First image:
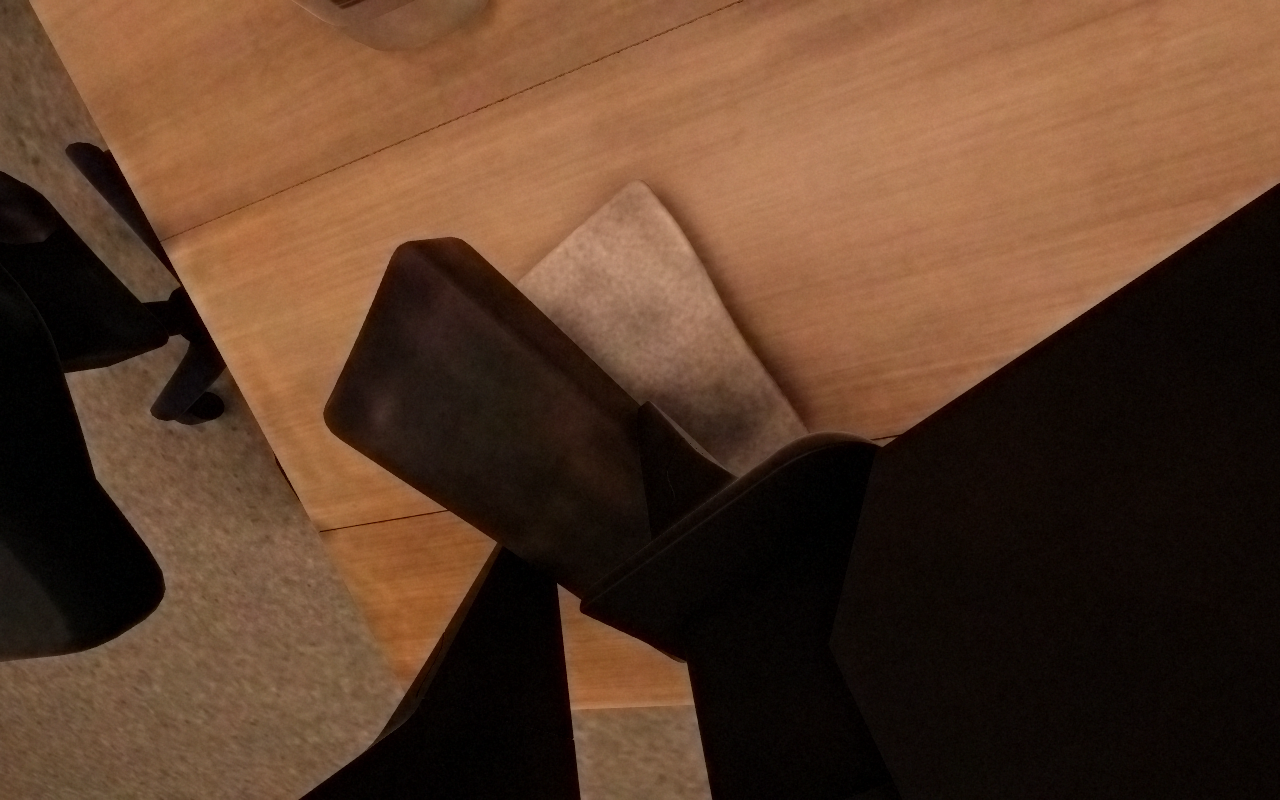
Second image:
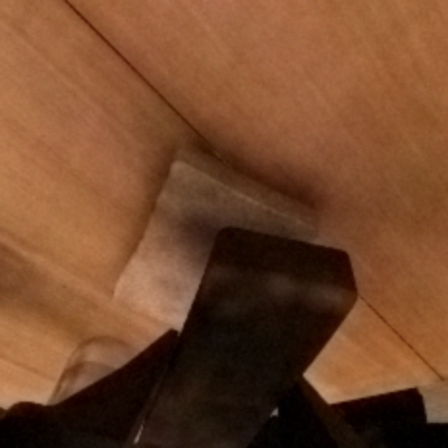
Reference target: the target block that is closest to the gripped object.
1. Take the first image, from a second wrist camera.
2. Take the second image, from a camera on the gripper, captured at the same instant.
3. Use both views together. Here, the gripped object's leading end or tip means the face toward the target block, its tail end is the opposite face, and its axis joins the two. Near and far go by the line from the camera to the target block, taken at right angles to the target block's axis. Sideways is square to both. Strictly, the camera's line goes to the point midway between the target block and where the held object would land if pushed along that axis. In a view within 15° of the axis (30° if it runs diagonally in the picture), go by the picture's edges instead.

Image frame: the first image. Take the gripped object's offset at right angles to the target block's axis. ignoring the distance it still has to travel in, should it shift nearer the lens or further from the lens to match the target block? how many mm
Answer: nearer the lens, 22.1 mm
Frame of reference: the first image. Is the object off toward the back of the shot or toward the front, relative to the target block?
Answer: Toward the back
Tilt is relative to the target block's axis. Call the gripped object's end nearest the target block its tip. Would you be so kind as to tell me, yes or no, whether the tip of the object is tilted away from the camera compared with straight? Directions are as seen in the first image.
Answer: No
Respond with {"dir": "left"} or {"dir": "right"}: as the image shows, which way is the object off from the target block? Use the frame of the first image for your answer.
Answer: {"dir": "left"}
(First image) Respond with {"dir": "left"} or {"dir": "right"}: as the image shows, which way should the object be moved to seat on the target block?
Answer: {"dir": "right"}
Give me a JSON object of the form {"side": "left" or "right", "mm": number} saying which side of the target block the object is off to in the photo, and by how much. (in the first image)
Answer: {"side": "left", "mm": 7.4}
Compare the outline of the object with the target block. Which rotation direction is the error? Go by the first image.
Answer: Counterclockwise
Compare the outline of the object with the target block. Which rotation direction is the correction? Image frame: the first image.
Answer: Clockwise
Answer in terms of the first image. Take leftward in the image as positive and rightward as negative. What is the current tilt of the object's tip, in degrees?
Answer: 11°
